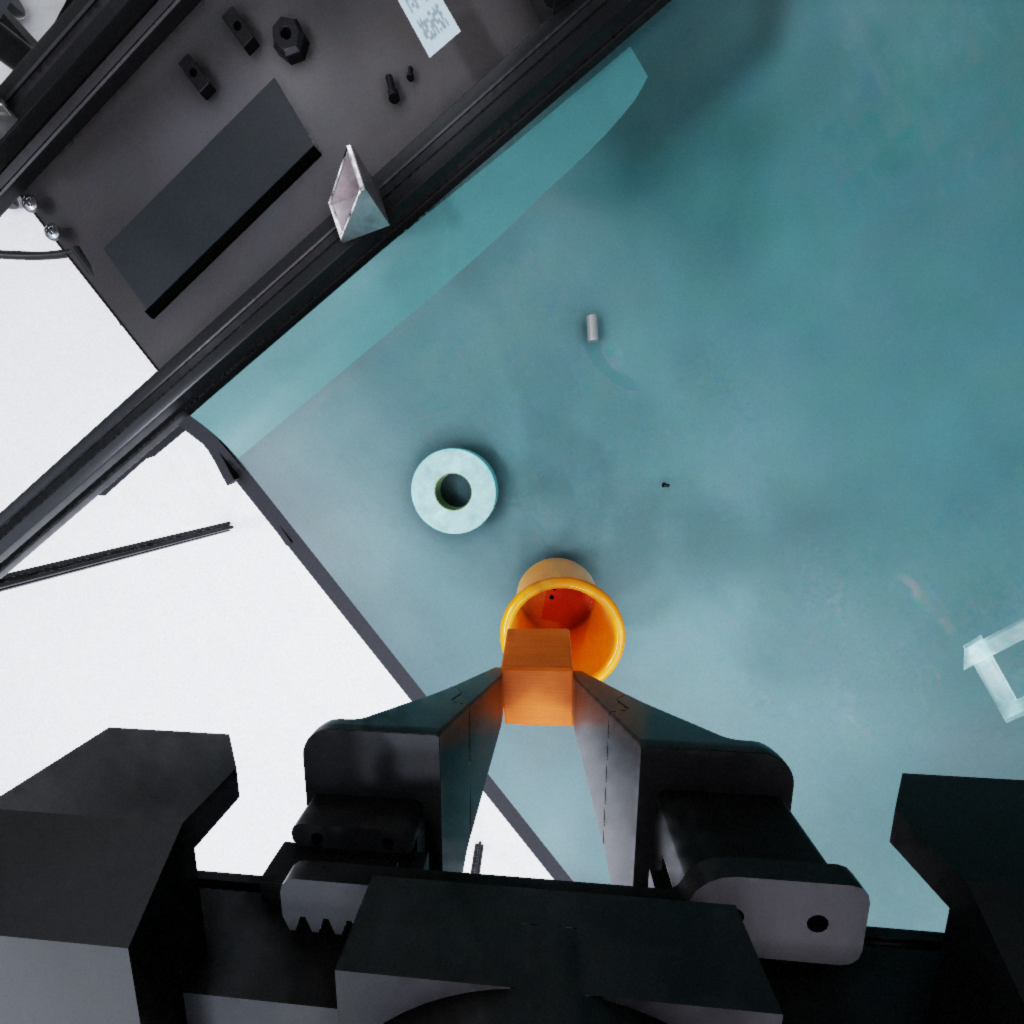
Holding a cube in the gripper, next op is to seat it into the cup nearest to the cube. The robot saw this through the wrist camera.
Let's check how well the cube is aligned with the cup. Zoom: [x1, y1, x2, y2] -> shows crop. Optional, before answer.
[430, 460, 710, 740]
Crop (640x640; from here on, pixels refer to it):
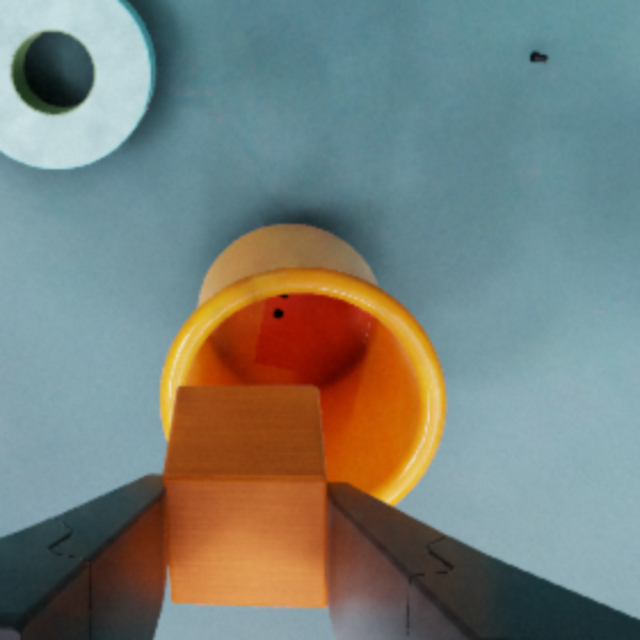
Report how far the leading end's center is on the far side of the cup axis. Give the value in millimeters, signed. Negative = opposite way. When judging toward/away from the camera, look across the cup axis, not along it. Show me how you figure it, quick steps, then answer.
Leading end at (249, 442), cup at (302, 408)
Gap along the axis ≈ 22.8 mm
Pushed straight in, it lands at (249, 386)
Its miss has a component of 23.7 px toward the camera
Scale that way ≈ 4.49 px/mm
Offset = 23.7 / 4.49 = 5.3 mm
Answer: -5.3
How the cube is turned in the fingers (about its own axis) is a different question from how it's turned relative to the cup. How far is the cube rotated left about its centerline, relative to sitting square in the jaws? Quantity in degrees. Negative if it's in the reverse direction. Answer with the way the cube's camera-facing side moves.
3
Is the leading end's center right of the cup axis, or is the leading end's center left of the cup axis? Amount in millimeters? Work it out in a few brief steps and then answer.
Leading end at (249, 442), cup at (302, 408)
Gap along the axis ≈ 22.8 mm
Pushed straight in, it lands at (249, 386)
Its miss has a component of 51.4 px left
Scale that way ≈ 4.79 px/mm
Offset = 51.4 / 4.79 = 10.7 mm
Answer: left, 10.7 mm
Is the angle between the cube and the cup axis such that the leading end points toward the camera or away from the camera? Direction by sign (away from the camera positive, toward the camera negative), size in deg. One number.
-8
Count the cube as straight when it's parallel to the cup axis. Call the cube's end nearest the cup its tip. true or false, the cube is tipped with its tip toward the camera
true
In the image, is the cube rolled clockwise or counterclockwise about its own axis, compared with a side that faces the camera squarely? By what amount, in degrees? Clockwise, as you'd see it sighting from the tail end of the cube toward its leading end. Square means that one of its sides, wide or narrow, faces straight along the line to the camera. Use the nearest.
counterclockwise, 4 degrees
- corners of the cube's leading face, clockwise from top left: (176, 383), (318, 383), (320, 500), (184, 498)
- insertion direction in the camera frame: [0.06, -0.16, 0.99]
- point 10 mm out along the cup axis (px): (305, 432)
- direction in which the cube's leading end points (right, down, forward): [0.09, -0.30, 0.95]
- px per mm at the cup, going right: 4.8
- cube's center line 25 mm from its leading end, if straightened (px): (250, 524)
